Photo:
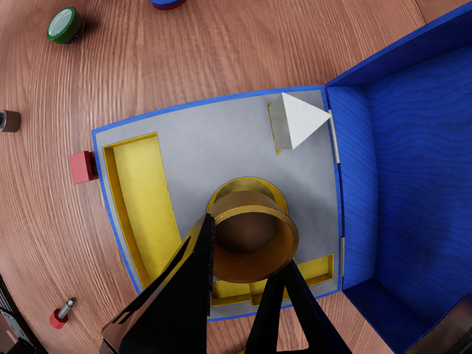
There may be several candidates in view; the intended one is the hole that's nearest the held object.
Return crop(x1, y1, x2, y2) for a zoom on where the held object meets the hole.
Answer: crop(140, 110, 310, 280)
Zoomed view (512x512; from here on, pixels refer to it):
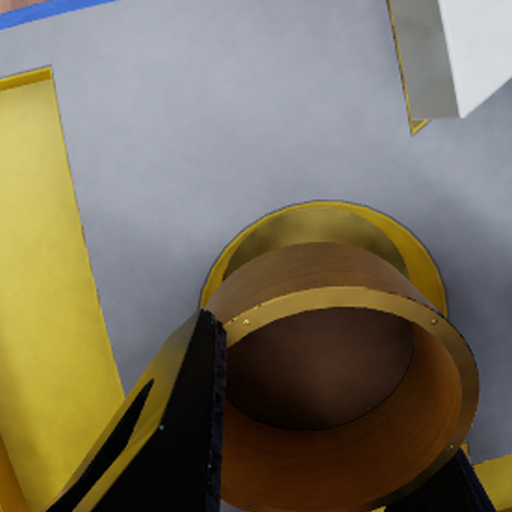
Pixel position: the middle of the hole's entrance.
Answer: (324, 327)
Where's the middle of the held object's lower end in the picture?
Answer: (311, 344)
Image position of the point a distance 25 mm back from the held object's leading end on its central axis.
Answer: (328, 419)
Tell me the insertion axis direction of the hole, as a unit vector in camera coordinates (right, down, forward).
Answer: [-0.05, -0.11, 0.99]
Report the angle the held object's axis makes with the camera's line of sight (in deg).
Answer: 35°
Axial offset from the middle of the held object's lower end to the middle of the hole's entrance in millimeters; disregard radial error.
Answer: 10.1 mm
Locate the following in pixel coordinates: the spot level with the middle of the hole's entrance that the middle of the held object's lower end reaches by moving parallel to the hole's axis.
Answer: (308, 330)
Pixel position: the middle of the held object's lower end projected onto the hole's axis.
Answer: (329, 341)
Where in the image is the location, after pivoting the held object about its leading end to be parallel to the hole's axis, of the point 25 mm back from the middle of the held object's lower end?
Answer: (323, 390)
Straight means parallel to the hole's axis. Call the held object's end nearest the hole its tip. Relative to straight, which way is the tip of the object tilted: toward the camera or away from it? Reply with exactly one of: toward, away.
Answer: toward
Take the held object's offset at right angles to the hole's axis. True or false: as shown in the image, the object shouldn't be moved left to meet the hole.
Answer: True
